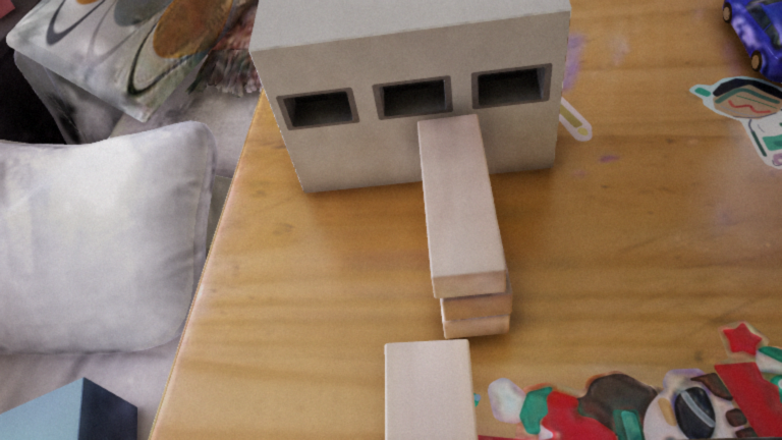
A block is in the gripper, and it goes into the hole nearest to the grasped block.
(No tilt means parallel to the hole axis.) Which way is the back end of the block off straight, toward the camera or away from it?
Away from the camera, by 2.7°.

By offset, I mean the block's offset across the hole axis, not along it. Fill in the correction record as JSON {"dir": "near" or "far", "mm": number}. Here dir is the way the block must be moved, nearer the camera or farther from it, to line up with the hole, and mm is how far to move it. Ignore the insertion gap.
{"dir": "near", "mm": 6.4}

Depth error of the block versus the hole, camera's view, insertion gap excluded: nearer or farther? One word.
farther

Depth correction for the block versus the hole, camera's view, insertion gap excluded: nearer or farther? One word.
nearer

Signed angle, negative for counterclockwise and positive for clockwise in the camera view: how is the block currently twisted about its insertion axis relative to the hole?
2.1°

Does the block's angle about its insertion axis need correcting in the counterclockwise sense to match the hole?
Yes.

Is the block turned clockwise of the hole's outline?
Yes.
